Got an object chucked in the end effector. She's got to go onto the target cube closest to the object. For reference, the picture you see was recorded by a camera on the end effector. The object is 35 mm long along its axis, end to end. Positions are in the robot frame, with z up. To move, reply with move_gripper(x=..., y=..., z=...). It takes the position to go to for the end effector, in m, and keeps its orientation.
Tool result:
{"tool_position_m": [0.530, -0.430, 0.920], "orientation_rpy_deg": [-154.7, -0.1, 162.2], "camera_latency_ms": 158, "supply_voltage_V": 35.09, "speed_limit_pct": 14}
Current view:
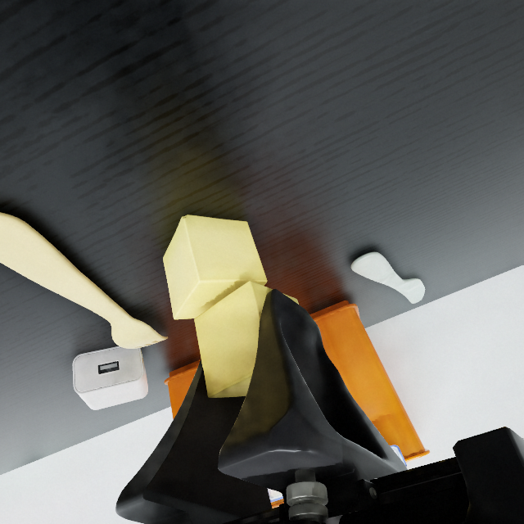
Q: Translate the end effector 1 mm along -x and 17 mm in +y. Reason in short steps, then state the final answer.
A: Now at [0.530, -0.430, 0.920]
Move by [-0.001, 0.017, 0.000]
x: 0.530 - 0.001 = 0.529
y: -0.430 + 0.017 = -0.413
z: 0.920 + 0.000 = 0.920
Answer: move_gripper(x=0.529, y=-0.413, z=0.920)

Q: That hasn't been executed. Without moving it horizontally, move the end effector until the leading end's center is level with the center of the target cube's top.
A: move_gripper(x=0.530, y=-0.430, z=0.913)
